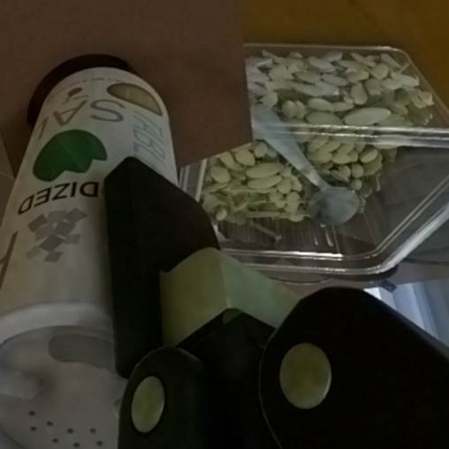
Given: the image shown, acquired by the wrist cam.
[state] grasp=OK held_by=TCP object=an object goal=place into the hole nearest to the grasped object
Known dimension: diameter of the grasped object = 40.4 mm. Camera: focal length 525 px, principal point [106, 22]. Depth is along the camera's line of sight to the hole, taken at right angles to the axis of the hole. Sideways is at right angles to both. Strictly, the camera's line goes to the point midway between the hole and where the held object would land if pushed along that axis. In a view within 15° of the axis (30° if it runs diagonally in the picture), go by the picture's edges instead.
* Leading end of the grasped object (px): [104, 124]
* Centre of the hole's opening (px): [89, 112]
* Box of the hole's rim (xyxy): [26, 53, 148, 168]
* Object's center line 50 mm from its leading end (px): [93, 231]
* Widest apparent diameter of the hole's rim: 127 px
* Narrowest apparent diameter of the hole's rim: 109 px
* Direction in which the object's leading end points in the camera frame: [0.04, -0.29, 0.96]
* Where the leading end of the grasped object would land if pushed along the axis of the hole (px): [96, 112]
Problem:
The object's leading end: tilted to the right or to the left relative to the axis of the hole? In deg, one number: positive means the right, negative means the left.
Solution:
17
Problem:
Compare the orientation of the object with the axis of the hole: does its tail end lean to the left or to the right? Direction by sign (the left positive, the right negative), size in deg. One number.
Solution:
17
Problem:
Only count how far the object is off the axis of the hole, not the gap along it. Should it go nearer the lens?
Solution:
Yes
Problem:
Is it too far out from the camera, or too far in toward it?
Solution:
Too far out from the camera, 1 mm.
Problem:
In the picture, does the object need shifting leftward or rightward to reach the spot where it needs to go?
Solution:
It needs shifting leftward.
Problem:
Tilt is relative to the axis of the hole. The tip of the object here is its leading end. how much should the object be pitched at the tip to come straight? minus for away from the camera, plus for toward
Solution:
+10°
